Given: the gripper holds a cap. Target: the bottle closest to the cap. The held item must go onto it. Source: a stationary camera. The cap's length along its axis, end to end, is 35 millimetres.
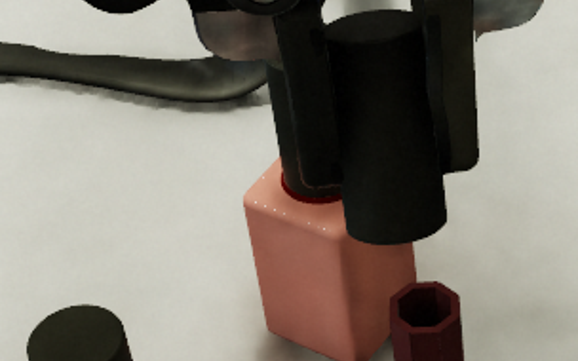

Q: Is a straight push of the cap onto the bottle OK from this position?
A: No. Tilt the cap's top 20° closer to the camera, pivoting on its leading end. Shift the cap 3.1 mm right and 3.5 mm closer to the camera. Then push it straight on.
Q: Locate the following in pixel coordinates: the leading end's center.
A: [396, 223]
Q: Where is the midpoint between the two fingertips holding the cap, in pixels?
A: [385, 142]
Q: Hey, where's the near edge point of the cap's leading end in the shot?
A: [398, 245]
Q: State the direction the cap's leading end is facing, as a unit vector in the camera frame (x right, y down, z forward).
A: [0.12, 0.92, 0.37]
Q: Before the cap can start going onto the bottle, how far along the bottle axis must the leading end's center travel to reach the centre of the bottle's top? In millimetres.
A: 16.8 mm
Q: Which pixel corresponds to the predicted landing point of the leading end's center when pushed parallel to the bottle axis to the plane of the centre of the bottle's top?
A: [404, 294]
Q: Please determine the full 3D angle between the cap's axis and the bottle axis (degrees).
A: 20°
